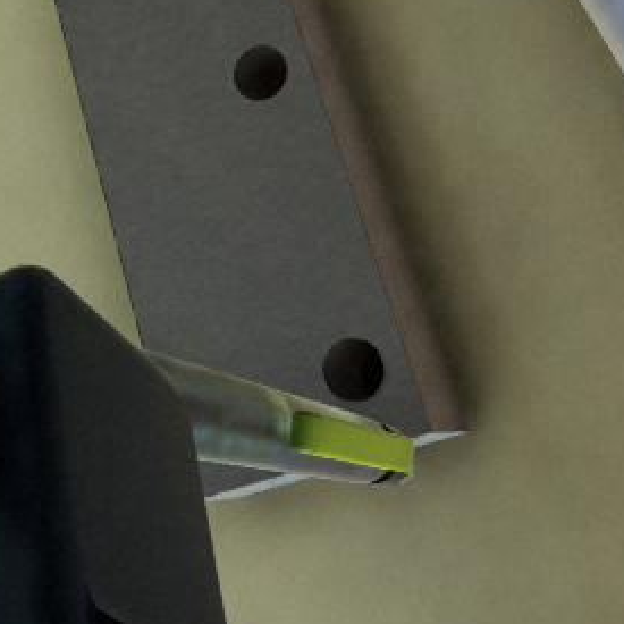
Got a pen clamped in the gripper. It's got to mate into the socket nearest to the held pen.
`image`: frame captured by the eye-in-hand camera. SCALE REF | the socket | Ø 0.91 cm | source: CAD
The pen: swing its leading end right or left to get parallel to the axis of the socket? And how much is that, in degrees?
1° left
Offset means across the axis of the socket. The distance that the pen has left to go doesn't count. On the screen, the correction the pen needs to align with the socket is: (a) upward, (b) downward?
(a) upward
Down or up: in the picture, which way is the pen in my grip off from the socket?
down
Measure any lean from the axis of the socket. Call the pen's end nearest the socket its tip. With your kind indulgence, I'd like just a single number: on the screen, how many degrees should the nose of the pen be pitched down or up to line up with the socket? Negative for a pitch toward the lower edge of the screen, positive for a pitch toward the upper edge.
+5°
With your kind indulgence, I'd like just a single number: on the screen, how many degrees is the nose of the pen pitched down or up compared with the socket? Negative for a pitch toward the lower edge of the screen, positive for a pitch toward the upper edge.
-5°
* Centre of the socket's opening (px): (353, 369)
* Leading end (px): (395, 458)
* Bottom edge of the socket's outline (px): (354, 402)
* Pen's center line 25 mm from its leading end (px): (338, 445)
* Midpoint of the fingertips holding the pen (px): (10, 360)
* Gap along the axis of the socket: 8.5 mm
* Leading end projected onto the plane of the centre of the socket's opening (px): (411, 456)
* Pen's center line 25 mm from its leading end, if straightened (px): (341, 463)
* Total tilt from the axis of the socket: 5°
